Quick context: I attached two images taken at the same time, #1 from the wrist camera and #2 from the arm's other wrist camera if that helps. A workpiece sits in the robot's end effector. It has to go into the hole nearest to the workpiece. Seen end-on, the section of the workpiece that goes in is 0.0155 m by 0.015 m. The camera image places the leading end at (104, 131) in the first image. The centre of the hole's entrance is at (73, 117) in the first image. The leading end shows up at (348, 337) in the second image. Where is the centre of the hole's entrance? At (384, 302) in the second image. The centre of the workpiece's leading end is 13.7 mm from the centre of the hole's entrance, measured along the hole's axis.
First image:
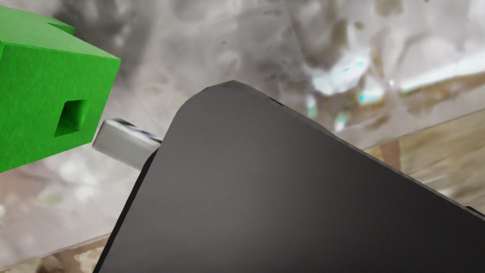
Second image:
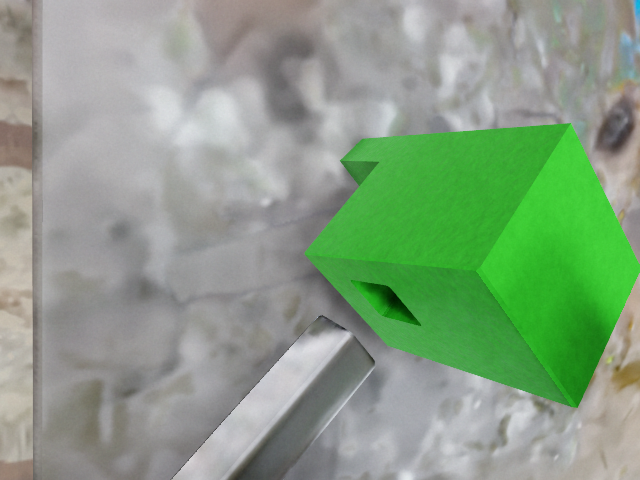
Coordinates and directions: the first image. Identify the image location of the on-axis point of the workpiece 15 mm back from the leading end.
(135, 146)
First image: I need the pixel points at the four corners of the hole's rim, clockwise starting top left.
(65, 101), (91, 98), (80, 130), (53, 137)
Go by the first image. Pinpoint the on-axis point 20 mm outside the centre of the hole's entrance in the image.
(114, 137)
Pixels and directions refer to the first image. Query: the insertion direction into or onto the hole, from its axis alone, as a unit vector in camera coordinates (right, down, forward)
[-0.90, -0.44, 0.00]
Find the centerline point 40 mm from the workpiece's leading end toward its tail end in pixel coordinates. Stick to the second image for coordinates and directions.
(242, 460)
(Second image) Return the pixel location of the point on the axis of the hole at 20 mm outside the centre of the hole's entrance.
(343, 361)
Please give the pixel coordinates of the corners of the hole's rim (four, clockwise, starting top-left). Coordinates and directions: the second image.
(348, 279), (388, 285), (423, 326), (381, 316)
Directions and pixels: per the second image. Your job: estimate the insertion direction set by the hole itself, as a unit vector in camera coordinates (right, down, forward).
[0.59, -0.72, 0.35]
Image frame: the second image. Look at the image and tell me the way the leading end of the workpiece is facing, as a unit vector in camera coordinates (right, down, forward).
[0.67, -0.69, 0.27]
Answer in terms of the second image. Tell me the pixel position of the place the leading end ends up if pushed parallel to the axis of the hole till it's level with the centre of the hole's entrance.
(376, 298)
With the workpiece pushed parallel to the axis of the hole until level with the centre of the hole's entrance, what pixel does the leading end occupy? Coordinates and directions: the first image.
(77, 118)
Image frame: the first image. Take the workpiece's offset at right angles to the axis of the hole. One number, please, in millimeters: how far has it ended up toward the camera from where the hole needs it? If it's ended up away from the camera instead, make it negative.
-2.8 mm
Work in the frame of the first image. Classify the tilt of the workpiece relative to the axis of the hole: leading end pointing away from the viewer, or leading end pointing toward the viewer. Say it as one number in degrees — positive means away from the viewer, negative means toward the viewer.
-6.6
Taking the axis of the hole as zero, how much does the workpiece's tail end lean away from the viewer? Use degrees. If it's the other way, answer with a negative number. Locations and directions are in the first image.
6.6
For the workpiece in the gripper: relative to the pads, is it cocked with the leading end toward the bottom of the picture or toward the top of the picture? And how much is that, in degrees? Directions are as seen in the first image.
down, 0.8°
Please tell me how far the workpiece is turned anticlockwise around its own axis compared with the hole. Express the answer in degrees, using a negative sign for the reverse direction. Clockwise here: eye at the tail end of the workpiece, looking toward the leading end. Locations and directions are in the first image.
-7.5
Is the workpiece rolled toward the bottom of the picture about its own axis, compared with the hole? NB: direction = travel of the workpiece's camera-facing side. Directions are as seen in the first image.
no
